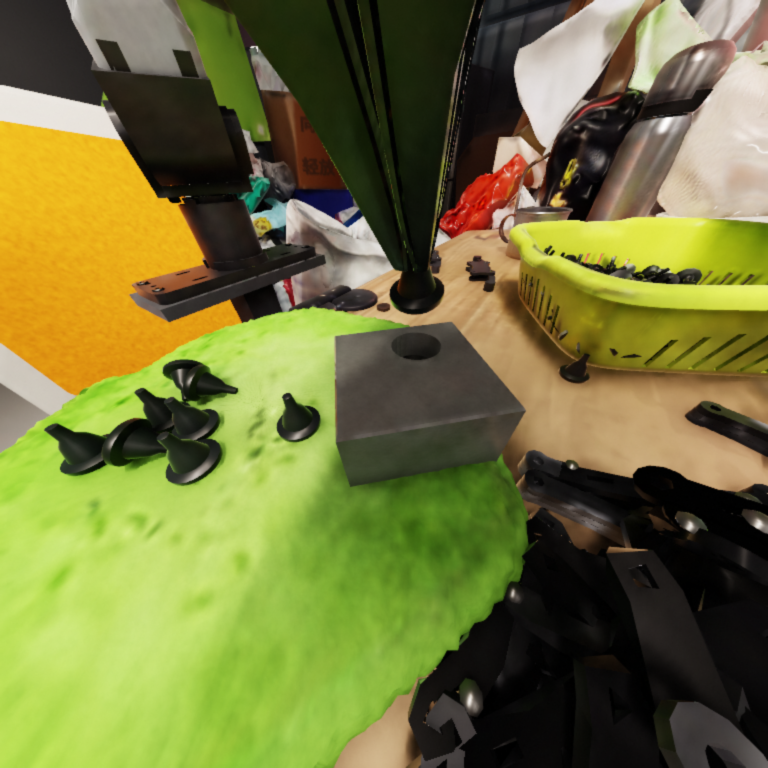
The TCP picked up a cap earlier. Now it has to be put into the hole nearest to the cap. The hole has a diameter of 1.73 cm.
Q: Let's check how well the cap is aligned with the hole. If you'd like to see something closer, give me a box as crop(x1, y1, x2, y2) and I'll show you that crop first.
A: crop(330, 240, 500, 410)
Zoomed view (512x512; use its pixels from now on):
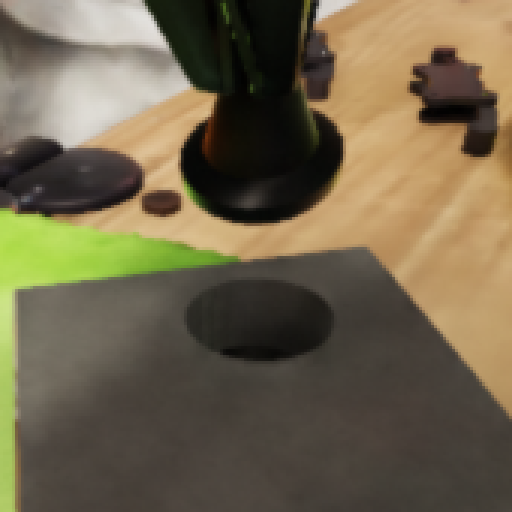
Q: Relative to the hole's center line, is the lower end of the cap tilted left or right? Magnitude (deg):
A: right, 3.6 degrees
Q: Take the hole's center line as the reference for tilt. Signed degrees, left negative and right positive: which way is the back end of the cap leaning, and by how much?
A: -3.6°
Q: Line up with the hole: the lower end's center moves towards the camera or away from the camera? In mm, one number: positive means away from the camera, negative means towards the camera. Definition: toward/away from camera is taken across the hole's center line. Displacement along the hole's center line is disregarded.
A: 1
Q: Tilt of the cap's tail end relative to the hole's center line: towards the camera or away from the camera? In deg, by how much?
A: towards, 16.8 degrees
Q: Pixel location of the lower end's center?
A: (260, 174)
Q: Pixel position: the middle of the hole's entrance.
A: (259, 316)
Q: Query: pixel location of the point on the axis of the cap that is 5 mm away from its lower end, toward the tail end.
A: (259, 130)
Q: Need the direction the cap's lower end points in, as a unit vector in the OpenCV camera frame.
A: [0.14, 0.51, 0.85]
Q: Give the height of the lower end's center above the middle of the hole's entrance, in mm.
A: 17 mm
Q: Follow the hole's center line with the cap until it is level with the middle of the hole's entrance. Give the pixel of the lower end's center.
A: (252, 319)
